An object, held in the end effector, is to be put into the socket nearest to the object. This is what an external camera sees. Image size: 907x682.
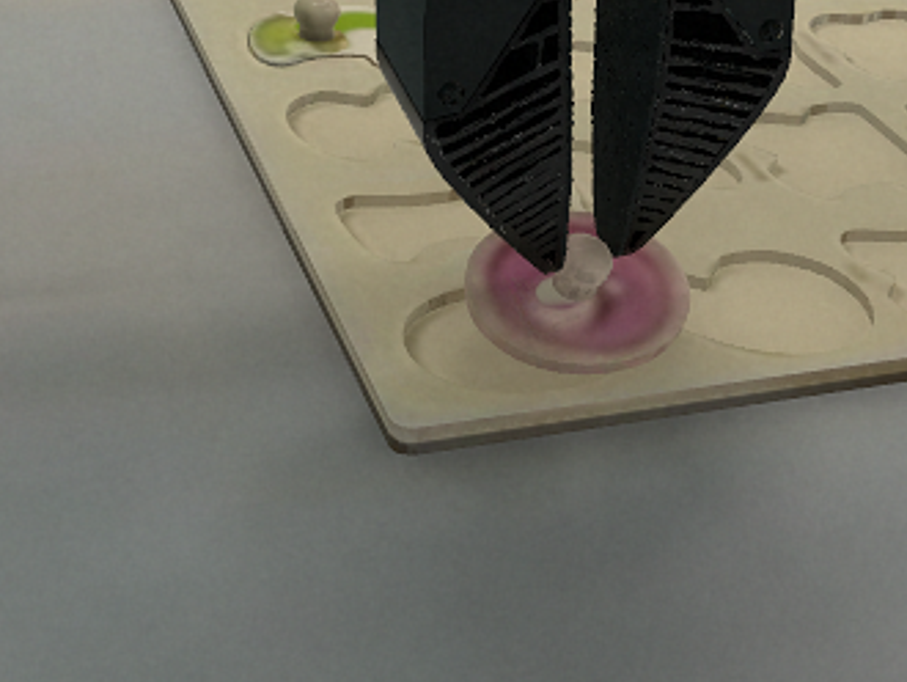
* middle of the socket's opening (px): (519, 334)
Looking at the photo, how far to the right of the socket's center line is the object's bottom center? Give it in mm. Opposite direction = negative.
10.6
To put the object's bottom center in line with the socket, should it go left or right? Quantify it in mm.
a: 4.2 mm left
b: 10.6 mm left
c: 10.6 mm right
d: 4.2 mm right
b
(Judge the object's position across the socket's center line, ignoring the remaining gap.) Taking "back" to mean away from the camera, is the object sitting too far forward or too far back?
too far back
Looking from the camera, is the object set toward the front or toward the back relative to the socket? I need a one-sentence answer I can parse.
It is set toward the back.
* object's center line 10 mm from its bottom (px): (589, 263)
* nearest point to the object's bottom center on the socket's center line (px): (522, 301)
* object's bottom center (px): (578, 297)
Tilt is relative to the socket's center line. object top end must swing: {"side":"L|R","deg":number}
{"side":"L","deg":8}
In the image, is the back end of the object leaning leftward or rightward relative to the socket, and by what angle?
Rightward, 8°
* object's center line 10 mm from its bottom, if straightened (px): (583, 252)
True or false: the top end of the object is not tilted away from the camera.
True
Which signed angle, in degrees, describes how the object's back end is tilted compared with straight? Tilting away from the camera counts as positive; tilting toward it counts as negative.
-17°
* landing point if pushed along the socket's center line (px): (574, 331)
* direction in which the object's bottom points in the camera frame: [-0.26, 0.65, 0.71]
